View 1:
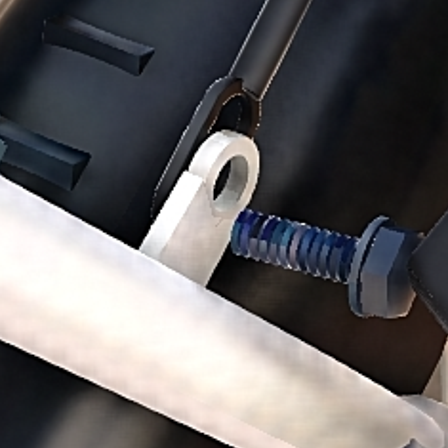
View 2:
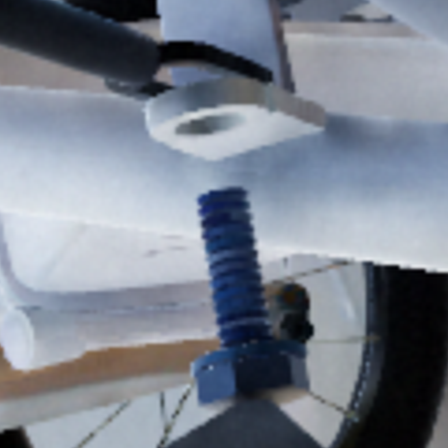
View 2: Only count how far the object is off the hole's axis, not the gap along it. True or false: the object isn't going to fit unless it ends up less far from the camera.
True

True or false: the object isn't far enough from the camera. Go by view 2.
False

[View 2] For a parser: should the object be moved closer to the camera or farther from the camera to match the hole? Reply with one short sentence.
It should be moved closer to the camera.

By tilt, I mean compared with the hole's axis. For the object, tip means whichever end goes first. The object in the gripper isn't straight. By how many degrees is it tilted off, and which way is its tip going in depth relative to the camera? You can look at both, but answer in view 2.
7°, tip away from the camera

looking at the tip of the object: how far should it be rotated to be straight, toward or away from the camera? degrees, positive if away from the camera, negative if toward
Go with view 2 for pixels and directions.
-7°
